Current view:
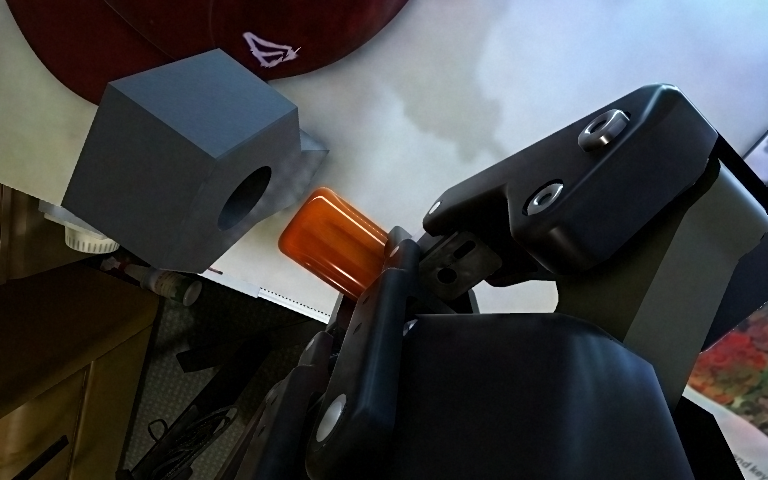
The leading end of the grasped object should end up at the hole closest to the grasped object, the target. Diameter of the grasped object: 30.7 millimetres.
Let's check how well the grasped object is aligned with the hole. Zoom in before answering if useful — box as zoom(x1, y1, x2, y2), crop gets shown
zoom(160, 20, 450, 310)
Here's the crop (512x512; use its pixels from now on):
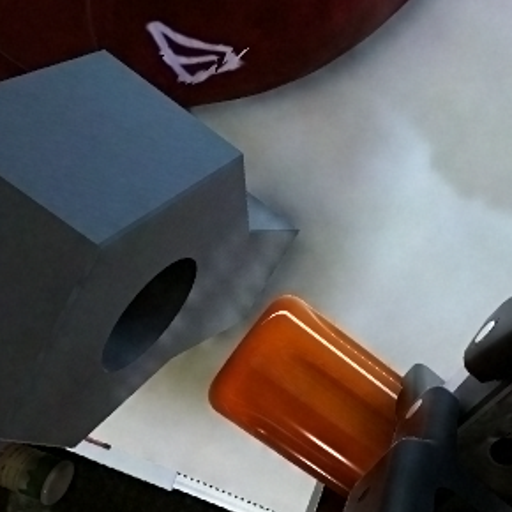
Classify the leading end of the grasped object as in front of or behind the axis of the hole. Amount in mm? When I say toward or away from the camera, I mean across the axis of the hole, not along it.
9.5 mm in front
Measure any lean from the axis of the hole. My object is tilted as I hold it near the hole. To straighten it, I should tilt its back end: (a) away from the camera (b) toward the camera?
b
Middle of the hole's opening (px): [152, 315]
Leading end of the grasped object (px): [242, 342]
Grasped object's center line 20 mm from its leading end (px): [316, 395]
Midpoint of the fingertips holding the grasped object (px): [400, 446]
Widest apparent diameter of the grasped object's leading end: 130 px
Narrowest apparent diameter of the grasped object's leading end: 5 px
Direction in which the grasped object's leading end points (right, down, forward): [-0.78, -0.59, -0.21]
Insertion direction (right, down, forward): [-0.81, -0.58, -0.09]
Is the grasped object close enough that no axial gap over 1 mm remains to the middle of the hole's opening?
No
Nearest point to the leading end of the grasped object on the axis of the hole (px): [229, 370]
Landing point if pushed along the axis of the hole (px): [159, 283]
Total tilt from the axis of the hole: 7°
